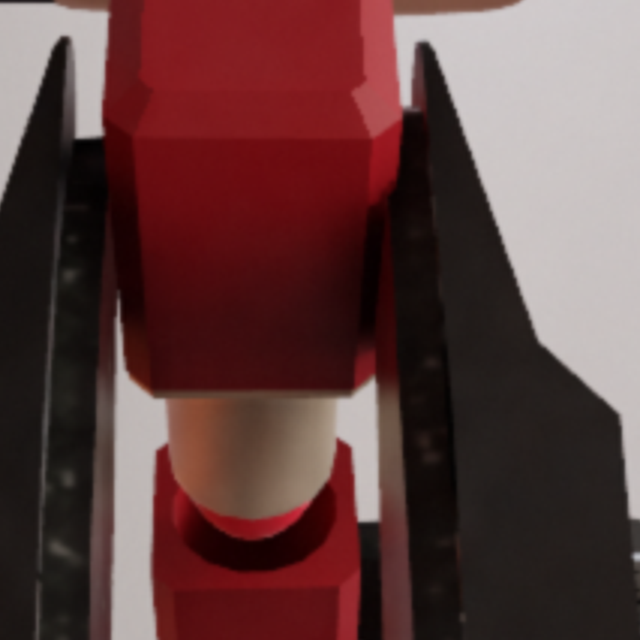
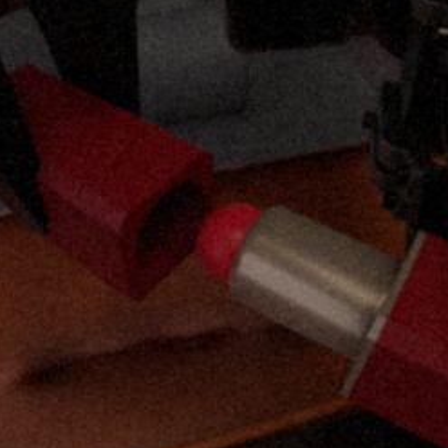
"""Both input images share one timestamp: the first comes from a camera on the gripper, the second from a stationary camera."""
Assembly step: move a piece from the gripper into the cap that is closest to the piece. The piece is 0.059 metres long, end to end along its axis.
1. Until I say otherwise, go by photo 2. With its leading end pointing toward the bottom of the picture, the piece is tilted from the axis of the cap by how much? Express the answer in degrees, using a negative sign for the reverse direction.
+4.6
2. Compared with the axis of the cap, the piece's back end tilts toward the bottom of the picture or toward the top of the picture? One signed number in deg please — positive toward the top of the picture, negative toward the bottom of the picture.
+4.6
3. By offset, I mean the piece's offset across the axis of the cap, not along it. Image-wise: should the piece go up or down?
Down
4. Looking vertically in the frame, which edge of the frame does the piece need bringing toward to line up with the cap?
The bottom edge
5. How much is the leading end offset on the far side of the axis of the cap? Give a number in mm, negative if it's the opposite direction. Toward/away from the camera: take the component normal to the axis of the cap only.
+2.2
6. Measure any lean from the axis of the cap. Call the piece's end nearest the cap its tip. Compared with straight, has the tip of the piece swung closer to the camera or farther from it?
closer
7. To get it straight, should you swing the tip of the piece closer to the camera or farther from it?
farther
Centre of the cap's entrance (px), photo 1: (255, 508)
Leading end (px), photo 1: (252, 511)
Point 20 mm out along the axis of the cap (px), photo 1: (251, 366)
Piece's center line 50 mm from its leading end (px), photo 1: (252, 119)
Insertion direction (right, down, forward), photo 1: [-0.03, 0.68, 0.73]
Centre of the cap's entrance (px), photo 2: (171, 228)
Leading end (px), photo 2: (204, 227)
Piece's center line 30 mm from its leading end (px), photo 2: (384, 314)
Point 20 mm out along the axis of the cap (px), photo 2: (280, 295)
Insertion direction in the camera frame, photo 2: [-0.79, -0.48, 0.39]
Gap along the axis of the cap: 3.7 mm
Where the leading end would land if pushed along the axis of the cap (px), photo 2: (186, 216)
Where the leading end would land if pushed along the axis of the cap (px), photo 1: (252, 535)
